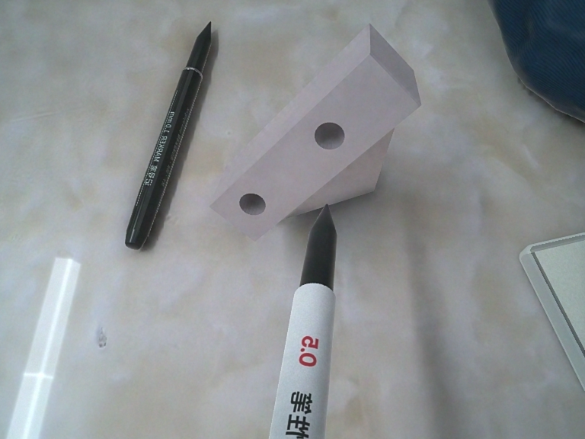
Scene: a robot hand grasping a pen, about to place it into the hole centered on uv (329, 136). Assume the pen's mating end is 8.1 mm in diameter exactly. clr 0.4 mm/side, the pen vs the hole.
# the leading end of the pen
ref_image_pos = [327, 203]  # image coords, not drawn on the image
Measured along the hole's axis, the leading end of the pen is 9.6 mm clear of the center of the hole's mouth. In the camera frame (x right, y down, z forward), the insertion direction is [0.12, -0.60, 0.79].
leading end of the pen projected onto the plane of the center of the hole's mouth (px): [328, 186]
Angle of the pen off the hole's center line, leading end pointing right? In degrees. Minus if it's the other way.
1
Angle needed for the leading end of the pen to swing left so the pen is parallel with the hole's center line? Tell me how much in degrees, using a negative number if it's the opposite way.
1
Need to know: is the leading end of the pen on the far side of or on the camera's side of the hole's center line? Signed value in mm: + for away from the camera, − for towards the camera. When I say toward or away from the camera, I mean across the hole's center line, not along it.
18
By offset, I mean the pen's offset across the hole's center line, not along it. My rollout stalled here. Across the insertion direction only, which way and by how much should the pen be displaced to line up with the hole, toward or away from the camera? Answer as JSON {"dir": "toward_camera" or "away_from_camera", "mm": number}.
{"dir": "toward_camera", "mm": 18}
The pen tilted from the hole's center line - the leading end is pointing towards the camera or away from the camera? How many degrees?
0 deg
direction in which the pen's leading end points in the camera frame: [0.13, -0.59, 0.80]
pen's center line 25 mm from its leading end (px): [320, 257]
